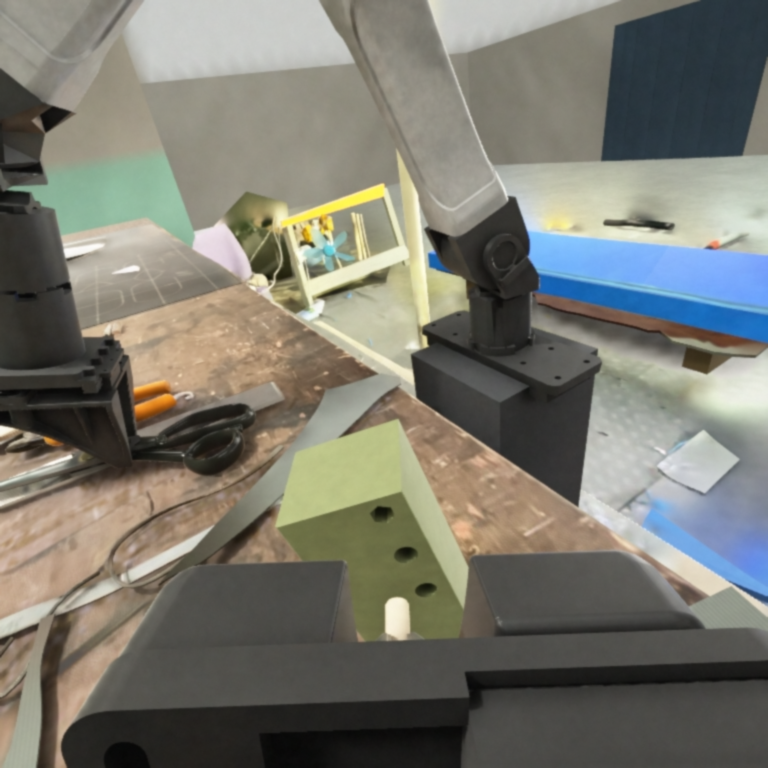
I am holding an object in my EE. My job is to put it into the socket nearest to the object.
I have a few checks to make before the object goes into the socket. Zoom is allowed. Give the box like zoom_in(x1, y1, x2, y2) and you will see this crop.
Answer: zoom_in(310, 520, 470, 680)
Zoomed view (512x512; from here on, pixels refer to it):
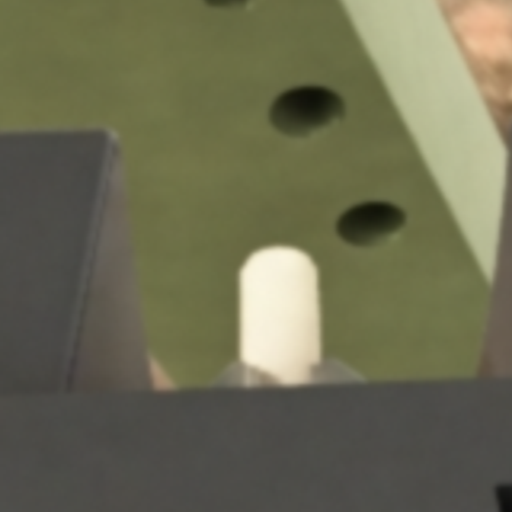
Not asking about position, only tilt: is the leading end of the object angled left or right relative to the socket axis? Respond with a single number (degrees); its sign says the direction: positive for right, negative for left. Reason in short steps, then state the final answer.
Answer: Leading end at (278, 256)
10 mm back along its center line: (280, 357)
If it were straight, that would be at (281, 348)
The difference has a component of 1.3 px left
At about 9.55 px/mm, that's 1.3 / 9.55 = 0.1 mm
Its tail end leans asin(0.1 / 10) = 1° that way, so its leading end points right
Final answer: 1
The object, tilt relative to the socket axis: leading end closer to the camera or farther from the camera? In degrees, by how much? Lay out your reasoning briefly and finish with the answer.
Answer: If it were straight, the object would be seen about 58° from end-on
It's seen about 71° from end-on
Its tail end leans 71 - 58 = 13° farther from the camera, so its leading end points closer to the camera
Final answer: closer, 13°
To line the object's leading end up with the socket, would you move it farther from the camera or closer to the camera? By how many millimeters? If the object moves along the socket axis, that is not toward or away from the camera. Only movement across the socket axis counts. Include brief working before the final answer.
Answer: Leading end at (278, 256), socket at (307, 112)
Gap along the axis ≈ 15.1 mm
Pushed straight in, it lands at (275, 137)
Its miss has a component of 24.4 px farther from the camera
Scale that way ≈ 5.41 px/mm
Offset = 24.4 / 5.41 = 4.5 mm
Final answer: closer, 4.5 mm
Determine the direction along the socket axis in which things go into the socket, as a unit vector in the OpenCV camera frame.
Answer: [0.00, -0.51, 0.86]
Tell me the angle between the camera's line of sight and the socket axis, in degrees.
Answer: 53°
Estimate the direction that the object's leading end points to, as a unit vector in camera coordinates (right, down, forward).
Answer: [0.00, -0.69, 0.73]
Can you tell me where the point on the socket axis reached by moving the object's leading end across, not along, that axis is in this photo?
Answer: (313, 231)
